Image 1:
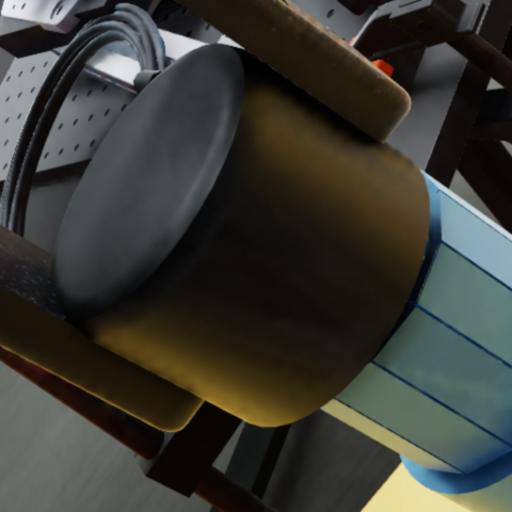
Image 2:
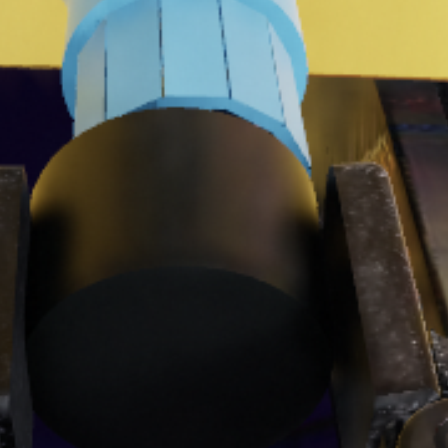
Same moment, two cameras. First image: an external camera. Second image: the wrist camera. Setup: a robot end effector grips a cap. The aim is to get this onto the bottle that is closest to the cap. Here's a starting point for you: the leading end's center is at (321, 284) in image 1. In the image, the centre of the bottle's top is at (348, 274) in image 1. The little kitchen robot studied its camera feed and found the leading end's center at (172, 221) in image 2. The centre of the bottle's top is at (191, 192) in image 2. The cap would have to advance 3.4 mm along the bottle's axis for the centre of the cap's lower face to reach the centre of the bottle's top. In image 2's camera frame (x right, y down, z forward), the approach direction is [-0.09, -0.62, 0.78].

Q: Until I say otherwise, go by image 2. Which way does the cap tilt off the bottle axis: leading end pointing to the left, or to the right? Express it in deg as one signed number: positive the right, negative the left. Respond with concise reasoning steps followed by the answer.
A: Leading end at (172, 221)
20 mm back along its center line: (178, 334)
If it were straight, that would be at (179, 334)
The difference has a component of 1.3 px to the left
At about 8.47 px/mm, that's 1.3 / 8.47 = 0.2 mm
Its rear end leans asin(0.2 / 20) = 1° that way, so its leading end points to the right
Answer: 1
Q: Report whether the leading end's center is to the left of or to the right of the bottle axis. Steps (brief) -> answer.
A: Leading end at (172, 221), bottle at (191, 192)
Gap along the axis ≈ 3.4 mm
Pushed straight on, it lands at (172, 203)
Its miss has a component of 20.0 px to the left
Scale that way ≈ 7.59 px/mm
Offset = 20.0 / 7.59 = 2.6 mm
Answer: left
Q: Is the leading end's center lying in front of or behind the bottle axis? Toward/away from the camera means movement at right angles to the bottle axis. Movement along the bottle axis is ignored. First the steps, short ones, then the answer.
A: Image 2: leading end at (172, 221), bottle at (191, 192)
Image 1: leading end at (321, 284), bottle at (348, 274)
Let g be the gap along the axis, d the offset away from image 2's camera, and s the offset to the right in image 2
s ≈ -2.6 mm
In image 2 it looks 3.6 mm out along the axis: 0.65 g + 0.76 d + 0.01 s = 3.6
In image 1 it looks 2.1 mm out along the axis: 0.85 g - 0.52 d - 0.05 s = 2.1
Solving: g = 3.4 mm, d = 1.8 mm
Answer: behind
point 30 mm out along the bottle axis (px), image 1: (158, 152)
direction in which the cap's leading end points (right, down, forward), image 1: [0.73, 0.48, 0.49]
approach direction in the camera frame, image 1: [0.72, 0.48, 0.49]
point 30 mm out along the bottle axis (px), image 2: (204, 365)
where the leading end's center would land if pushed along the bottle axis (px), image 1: (341, 297)
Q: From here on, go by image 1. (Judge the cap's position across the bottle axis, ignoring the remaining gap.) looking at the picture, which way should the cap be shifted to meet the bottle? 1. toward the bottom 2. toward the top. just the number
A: 2
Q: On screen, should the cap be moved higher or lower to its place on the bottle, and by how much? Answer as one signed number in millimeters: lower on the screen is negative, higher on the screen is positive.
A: +2.8 mm
